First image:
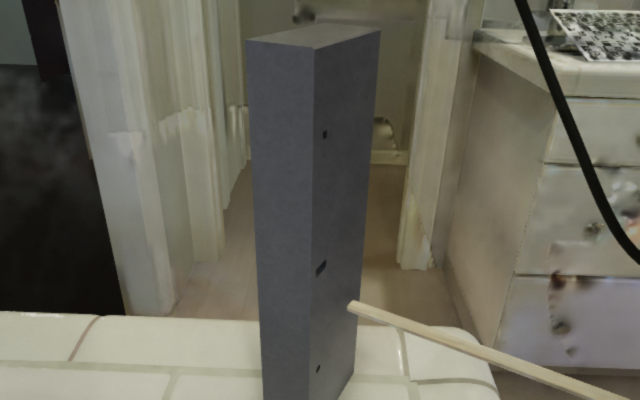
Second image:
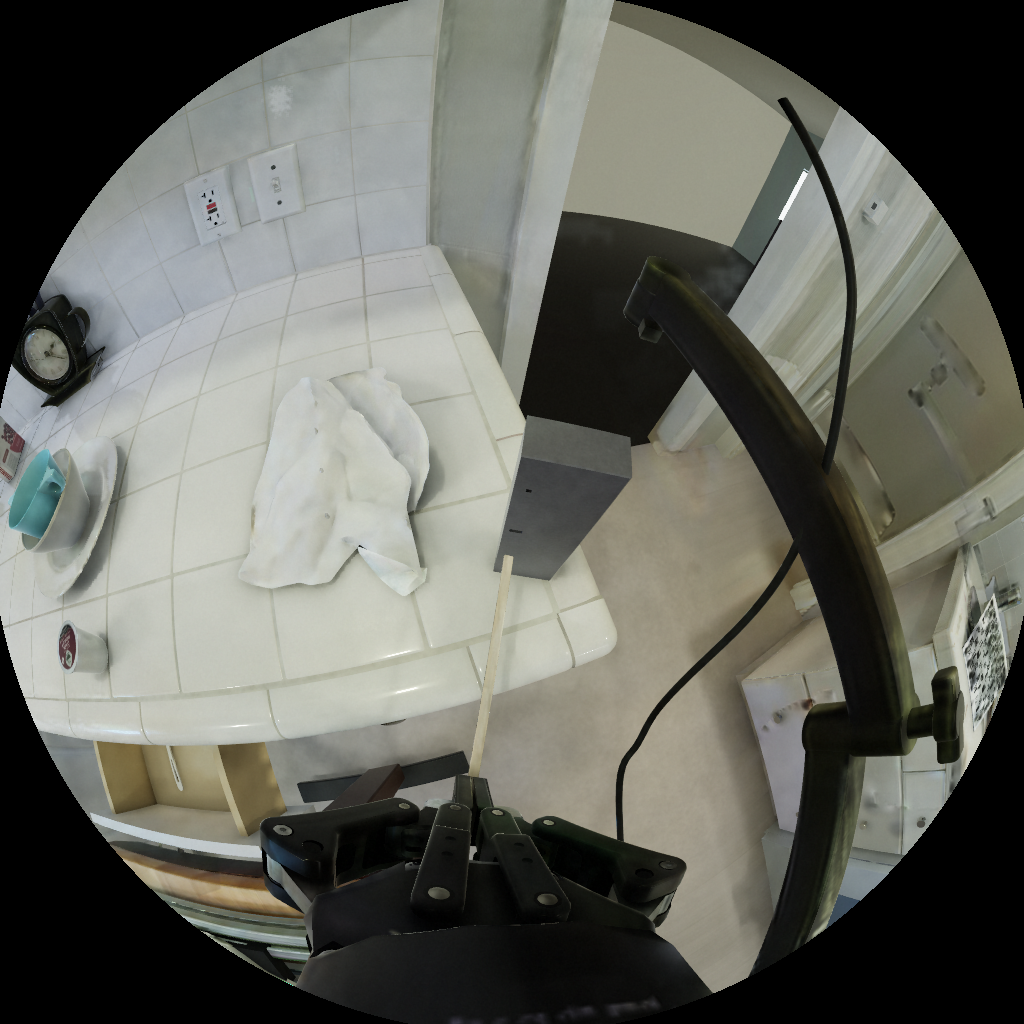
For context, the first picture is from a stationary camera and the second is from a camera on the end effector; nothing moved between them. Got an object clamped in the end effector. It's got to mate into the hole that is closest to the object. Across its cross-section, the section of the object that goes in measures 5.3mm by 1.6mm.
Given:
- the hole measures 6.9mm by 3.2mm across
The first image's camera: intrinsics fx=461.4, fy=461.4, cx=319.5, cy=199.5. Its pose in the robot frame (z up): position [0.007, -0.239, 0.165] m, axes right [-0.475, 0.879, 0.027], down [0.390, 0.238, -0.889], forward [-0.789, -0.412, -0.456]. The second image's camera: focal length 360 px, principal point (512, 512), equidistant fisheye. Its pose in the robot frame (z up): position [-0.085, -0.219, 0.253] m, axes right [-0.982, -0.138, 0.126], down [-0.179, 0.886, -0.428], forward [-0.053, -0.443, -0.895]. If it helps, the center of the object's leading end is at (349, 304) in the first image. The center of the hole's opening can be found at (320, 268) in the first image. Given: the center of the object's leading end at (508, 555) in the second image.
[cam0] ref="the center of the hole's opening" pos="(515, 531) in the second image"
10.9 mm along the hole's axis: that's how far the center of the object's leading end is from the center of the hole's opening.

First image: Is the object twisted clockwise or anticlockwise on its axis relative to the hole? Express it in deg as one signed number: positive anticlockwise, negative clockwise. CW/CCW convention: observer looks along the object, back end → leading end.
-7
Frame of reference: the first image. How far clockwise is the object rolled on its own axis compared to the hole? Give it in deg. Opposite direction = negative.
7
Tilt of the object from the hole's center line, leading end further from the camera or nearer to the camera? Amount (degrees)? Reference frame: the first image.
0°
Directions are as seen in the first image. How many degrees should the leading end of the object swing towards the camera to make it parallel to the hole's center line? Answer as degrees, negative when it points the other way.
0
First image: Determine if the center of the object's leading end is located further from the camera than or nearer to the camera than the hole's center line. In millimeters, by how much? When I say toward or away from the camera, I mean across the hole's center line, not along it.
5.1 mm further
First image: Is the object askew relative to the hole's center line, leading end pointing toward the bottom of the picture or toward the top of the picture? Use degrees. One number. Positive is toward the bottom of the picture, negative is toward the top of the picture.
-1
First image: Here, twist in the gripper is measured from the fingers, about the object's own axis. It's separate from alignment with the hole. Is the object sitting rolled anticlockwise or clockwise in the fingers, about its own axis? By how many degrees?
4° clockwise
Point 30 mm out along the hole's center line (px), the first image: (413, 300)
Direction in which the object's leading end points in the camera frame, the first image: [-0.87, -0.25, 0.41]
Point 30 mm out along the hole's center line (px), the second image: (507, 586)
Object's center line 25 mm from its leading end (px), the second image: (501, 601)
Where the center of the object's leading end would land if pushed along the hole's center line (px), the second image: (511, 537)
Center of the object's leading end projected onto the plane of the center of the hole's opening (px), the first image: (318, 293)
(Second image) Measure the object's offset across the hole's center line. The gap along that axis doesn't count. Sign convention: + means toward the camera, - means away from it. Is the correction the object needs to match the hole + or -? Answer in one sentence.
The correction is +.
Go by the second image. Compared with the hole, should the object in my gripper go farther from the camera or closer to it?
It should go closer to the camera.
